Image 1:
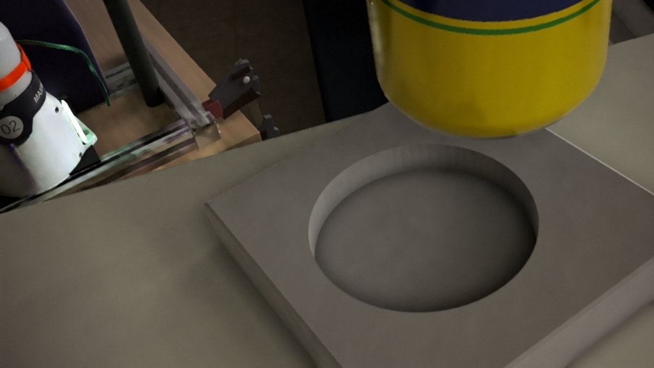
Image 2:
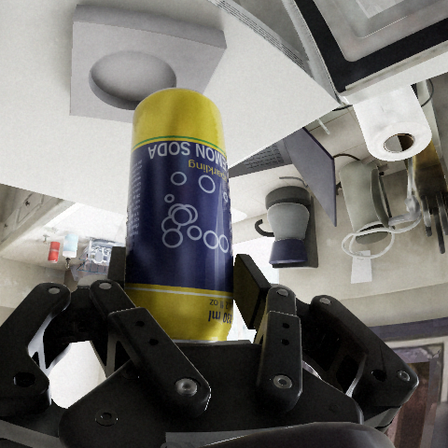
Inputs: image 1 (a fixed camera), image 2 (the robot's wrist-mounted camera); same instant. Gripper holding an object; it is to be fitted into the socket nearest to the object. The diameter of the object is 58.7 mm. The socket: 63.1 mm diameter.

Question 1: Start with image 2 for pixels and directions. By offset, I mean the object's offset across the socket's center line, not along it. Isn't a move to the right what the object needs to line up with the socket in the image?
No
